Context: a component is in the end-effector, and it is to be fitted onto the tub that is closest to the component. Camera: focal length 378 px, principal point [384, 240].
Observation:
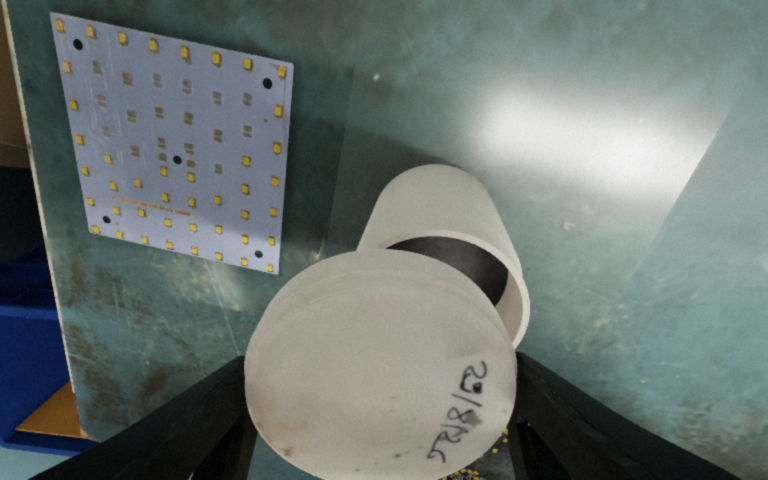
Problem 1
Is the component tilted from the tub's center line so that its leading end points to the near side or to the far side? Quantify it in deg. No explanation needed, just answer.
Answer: Far side, 1°
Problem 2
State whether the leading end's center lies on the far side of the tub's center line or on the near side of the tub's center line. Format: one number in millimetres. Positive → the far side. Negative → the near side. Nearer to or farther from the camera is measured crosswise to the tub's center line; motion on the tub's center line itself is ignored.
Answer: 3.4
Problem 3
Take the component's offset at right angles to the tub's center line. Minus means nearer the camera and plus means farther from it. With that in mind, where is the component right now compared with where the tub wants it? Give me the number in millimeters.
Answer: +3.4 mm
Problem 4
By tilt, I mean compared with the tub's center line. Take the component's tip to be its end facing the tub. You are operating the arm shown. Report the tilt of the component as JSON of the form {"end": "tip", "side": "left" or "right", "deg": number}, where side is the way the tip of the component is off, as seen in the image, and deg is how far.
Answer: {"end": "tip", "side": "left", "deg": 7}
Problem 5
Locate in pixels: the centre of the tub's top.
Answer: [433, 313]
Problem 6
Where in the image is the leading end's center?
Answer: [381, 355]
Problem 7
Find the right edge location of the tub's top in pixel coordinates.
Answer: [529, 323]
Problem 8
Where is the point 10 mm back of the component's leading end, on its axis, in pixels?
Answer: [380, 386]
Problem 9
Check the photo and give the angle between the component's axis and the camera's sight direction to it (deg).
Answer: 42°
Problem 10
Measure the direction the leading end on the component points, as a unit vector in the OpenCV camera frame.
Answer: [0.00, -0.42, 0.91]
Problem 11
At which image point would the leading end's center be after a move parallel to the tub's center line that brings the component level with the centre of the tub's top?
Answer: [387, 318]
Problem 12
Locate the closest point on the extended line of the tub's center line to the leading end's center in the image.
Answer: [433, 351]
